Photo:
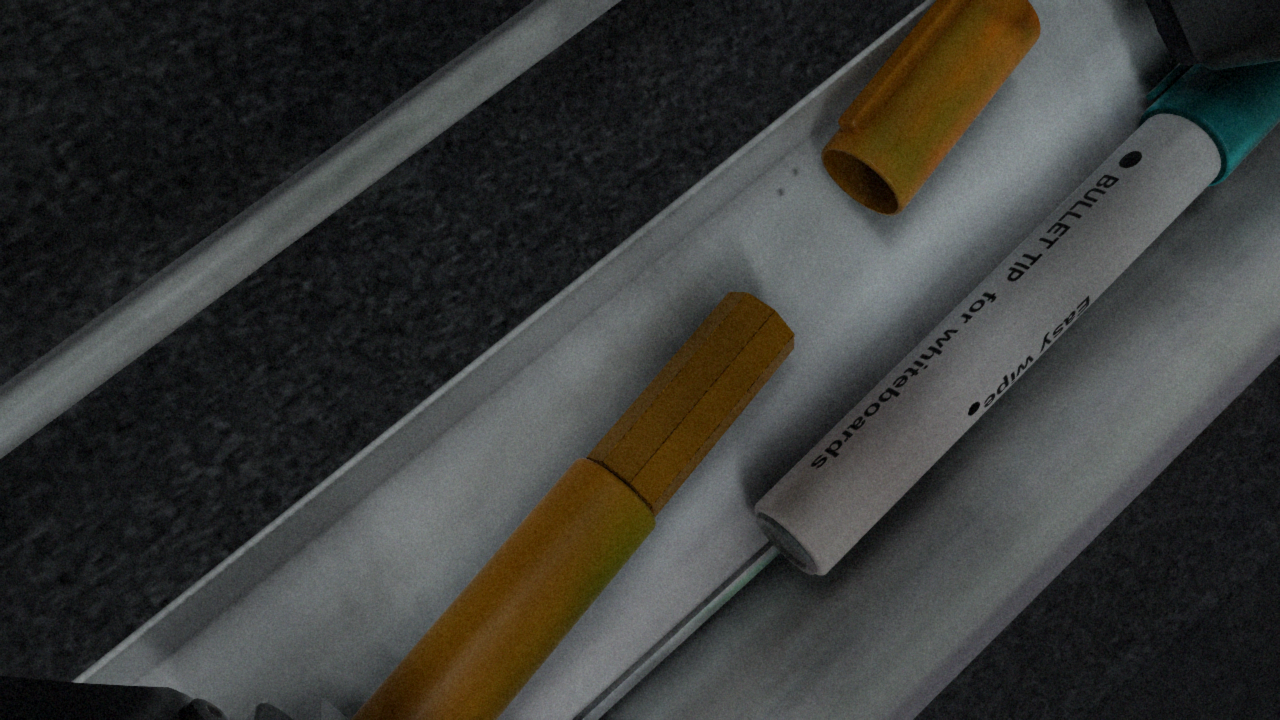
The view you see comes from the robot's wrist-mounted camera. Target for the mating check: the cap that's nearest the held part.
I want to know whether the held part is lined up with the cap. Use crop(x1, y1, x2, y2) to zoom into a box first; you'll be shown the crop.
crop(430, 110, 960, 640)
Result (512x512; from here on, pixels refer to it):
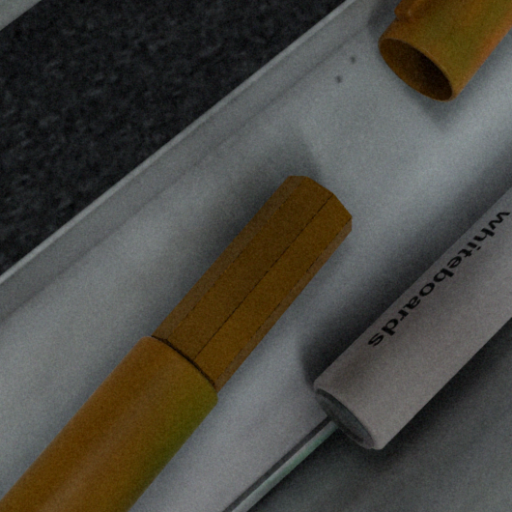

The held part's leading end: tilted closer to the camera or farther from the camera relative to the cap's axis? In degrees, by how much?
9° farther

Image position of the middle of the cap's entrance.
[415, 69]

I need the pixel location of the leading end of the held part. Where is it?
[320, 203]

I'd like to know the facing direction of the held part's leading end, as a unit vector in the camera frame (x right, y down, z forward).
[0.63, -0.72, 0.29]

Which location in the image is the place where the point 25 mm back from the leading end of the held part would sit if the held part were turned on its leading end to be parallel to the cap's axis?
[223, 318]
